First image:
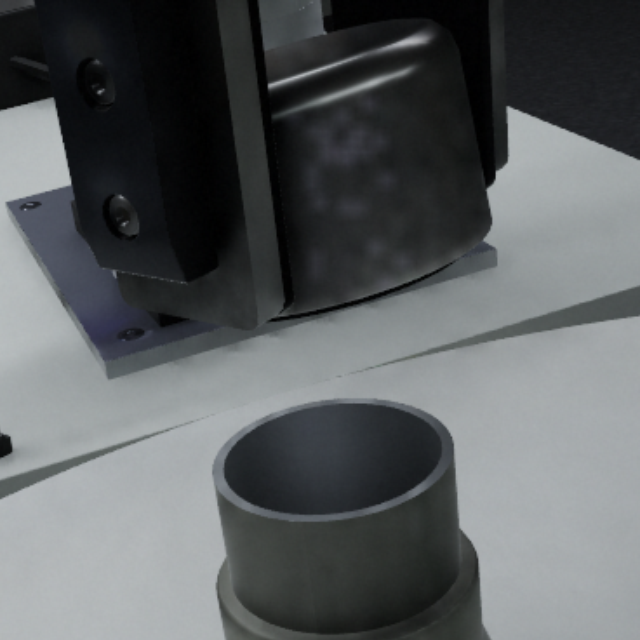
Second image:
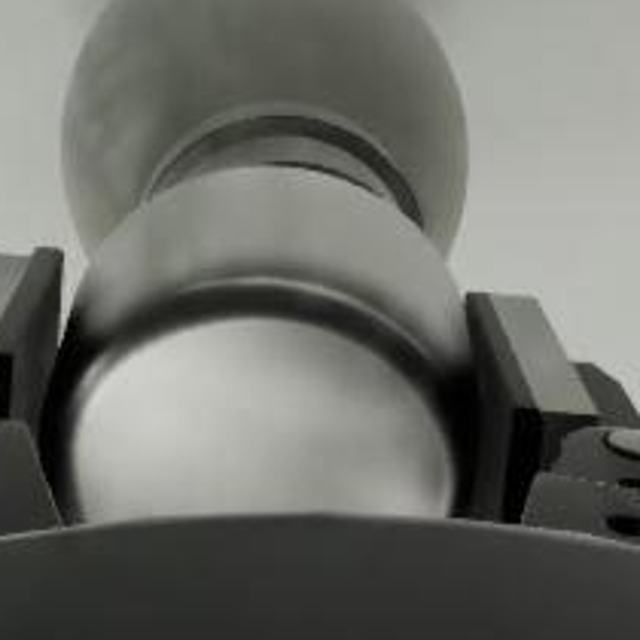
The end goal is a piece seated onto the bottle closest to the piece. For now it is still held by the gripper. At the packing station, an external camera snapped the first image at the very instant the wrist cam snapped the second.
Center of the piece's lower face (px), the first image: (334, 271)
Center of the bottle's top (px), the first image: (331, 455)
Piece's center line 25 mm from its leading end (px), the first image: (284, 70)
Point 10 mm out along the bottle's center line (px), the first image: (322, 388)
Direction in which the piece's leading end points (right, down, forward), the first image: [0.29, 0.89, 0.36]
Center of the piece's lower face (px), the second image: (269, 345)
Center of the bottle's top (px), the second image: (286, 300)
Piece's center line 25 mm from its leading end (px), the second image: (262, 476)
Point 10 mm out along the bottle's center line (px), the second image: (289, 324)
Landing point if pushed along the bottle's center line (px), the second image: (264, 282)
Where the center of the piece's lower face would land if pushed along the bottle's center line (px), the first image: (354, 449)
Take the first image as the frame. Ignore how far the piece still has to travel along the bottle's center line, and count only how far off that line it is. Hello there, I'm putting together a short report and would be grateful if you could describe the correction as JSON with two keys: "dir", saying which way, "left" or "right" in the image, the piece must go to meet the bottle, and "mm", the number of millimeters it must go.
{"dir": "left", "mm": 3.2}
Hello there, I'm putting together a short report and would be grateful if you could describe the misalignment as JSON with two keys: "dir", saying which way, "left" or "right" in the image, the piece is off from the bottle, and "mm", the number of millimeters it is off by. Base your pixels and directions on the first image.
{"dir": "right", "mm": 3.2}
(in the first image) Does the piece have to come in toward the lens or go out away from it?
in
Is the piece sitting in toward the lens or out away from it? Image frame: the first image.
out
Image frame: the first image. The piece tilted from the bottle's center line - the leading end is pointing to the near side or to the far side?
Near side
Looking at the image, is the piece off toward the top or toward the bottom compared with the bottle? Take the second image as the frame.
It's off toward the top of the image.
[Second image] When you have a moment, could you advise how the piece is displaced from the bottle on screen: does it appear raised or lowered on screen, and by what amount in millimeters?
Raised, 2.2 mm
